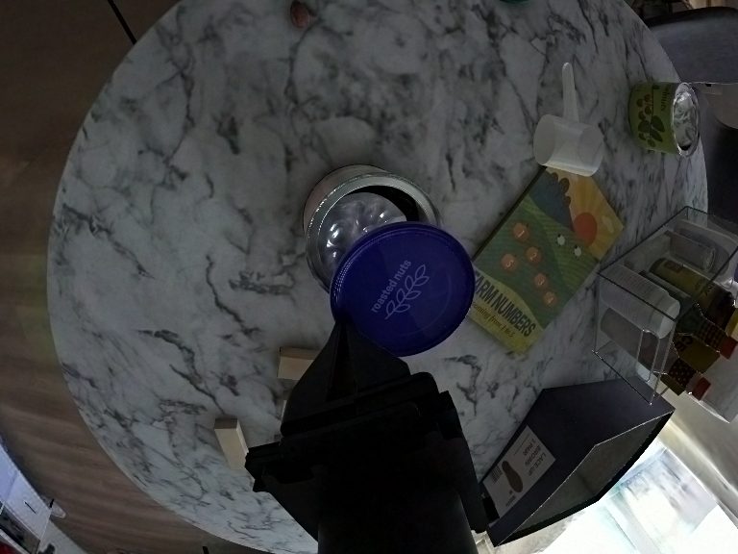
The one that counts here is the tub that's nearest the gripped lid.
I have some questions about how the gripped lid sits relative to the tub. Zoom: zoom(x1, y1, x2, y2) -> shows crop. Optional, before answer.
zoom(230, 100, 540, 410)
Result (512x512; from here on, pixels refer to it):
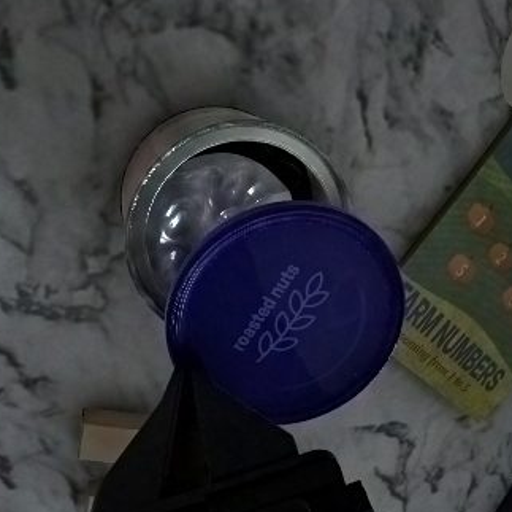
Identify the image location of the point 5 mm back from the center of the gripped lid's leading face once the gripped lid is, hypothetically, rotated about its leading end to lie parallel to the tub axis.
(291, 324)
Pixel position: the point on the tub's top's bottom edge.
(242, 343)
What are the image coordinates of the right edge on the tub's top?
(353, 231)
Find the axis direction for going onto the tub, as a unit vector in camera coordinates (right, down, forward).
[-0.21, -0.40, 0.89]
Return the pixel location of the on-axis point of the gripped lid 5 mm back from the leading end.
(290, 324)
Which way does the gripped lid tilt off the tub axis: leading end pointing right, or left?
Right
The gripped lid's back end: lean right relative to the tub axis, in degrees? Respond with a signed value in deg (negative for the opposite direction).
-5
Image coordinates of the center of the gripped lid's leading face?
(287, 318)
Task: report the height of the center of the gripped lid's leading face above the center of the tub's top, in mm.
13.9 mm
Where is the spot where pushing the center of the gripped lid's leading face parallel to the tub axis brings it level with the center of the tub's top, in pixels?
(276, 302)
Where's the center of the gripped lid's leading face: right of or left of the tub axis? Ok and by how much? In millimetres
Right, 12.9 mm
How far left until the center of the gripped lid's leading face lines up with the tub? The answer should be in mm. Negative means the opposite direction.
12.9
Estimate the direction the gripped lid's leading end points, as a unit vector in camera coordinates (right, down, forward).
[-0.13, -0.41, 0.90]
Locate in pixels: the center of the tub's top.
(243, 238)
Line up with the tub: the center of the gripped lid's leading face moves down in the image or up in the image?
Up
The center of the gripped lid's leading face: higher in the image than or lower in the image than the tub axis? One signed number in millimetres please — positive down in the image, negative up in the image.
26.4
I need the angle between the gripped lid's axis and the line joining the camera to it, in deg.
30 deg
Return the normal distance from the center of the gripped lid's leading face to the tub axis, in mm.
29.3 mm
